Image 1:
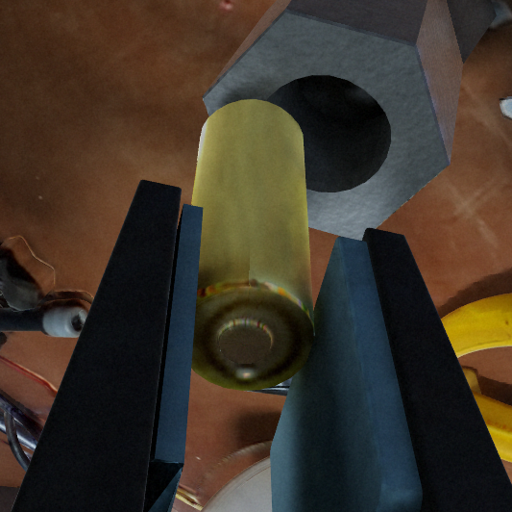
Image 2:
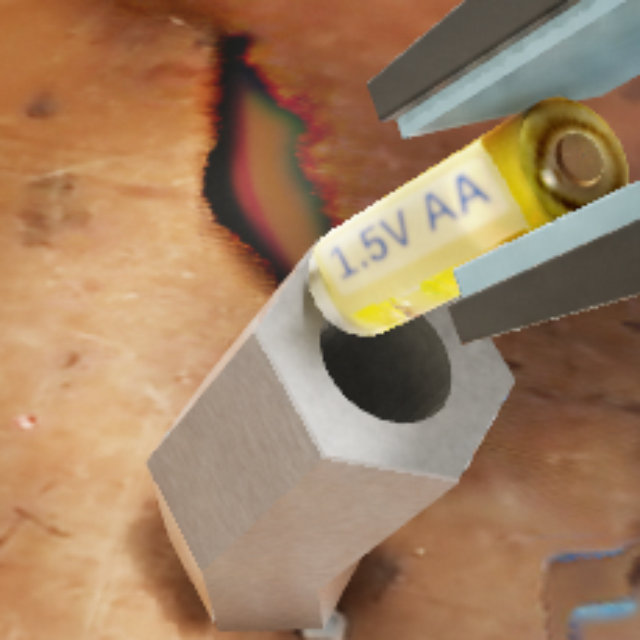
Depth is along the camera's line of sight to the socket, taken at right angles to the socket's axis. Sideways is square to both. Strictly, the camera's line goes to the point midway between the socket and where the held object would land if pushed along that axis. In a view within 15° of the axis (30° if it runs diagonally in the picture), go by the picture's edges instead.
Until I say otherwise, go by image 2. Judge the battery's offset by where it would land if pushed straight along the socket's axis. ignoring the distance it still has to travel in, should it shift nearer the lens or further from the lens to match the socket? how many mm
nearer the lens, 1.6 mm

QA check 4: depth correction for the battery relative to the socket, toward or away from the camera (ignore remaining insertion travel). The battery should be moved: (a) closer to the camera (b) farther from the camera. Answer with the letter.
a

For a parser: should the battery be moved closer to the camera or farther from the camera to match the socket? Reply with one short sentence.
It should be moved closer to the camera.

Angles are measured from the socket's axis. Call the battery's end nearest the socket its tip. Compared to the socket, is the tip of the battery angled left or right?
Left.

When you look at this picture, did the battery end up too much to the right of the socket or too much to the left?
left

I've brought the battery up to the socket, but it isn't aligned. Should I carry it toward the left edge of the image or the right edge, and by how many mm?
The right edge, 9.3 mm

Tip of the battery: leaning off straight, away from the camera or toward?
Away

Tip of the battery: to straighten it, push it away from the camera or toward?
Toward

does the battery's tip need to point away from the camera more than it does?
no
